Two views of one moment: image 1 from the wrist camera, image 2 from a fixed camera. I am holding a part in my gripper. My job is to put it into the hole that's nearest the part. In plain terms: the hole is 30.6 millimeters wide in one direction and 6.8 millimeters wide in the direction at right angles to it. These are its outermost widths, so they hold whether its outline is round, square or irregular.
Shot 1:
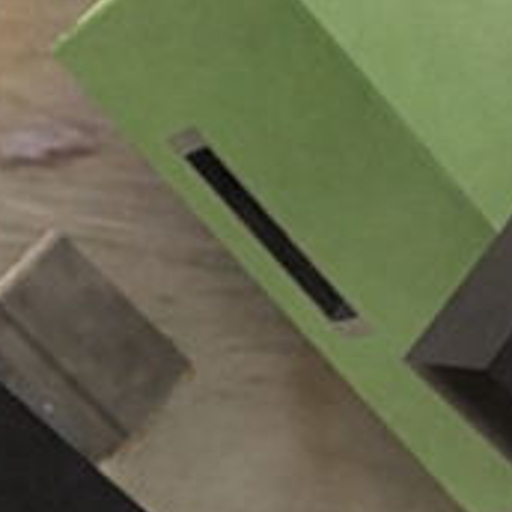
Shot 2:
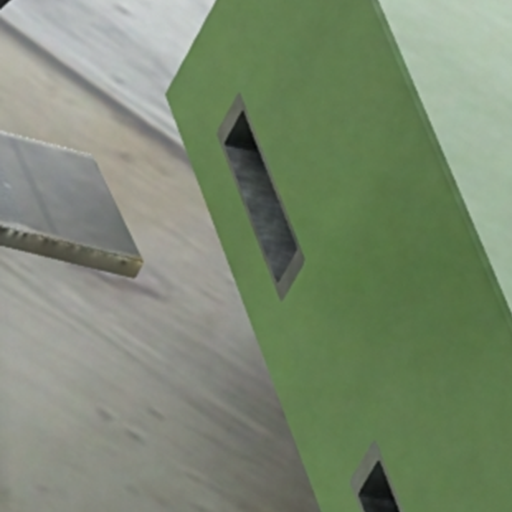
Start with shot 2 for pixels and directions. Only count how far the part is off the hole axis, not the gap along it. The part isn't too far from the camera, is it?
Yes, it is.
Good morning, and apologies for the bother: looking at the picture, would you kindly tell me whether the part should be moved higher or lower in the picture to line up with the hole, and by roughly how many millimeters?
Higher, by 6.7 mm
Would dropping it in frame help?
No
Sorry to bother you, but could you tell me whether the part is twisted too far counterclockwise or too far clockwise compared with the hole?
Counterclockwise
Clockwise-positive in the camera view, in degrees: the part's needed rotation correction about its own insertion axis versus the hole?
6.2°
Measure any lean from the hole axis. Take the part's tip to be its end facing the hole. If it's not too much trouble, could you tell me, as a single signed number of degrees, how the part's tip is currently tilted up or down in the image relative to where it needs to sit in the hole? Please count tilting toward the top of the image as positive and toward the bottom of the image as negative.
-3.4°
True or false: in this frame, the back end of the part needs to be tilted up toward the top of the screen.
False
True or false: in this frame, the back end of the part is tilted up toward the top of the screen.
True
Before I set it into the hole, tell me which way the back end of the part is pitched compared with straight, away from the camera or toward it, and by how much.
Toward the camera by 1.8°
